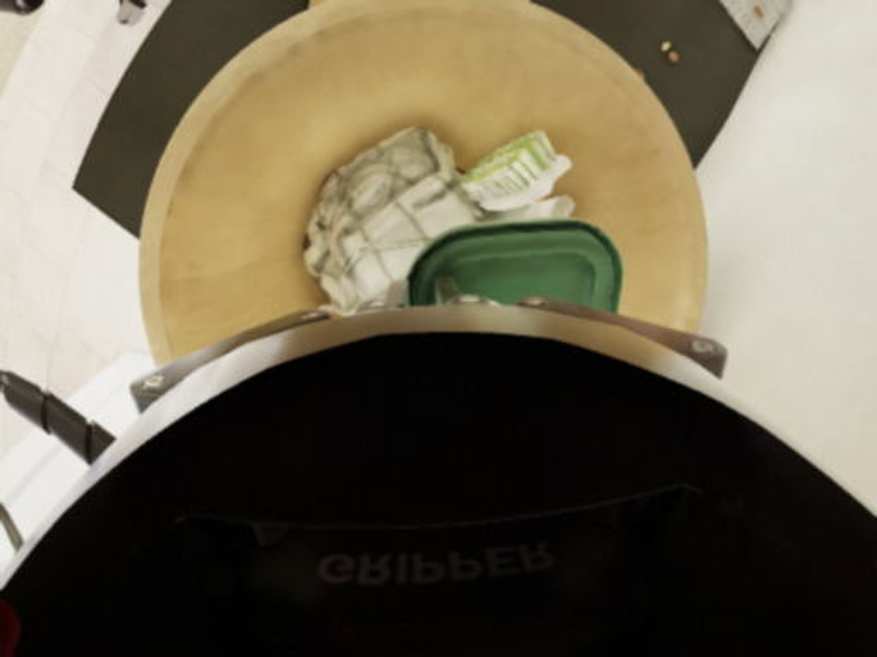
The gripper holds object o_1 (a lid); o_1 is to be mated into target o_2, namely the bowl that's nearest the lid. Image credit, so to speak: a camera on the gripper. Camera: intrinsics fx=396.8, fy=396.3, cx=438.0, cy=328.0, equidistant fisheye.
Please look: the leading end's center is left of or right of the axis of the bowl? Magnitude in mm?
right, 26.2 mm
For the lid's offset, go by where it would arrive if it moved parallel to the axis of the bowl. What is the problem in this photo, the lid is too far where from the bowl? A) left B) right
B
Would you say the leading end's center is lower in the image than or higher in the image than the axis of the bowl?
lower
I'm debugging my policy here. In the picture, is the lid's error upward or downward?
Downward
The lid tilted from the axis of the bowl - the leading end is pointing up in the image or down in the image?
up
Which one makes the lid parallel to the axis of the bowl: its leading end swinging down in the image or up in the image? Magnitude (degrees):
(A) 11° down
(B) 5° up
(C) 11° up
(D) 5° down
A
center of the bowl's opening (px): [452, 308]
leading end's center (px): [516, 323]
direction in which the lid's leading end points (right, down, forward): [-0.12, -0.51, 0.85]
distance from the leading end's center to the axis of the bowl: 26.3 mm
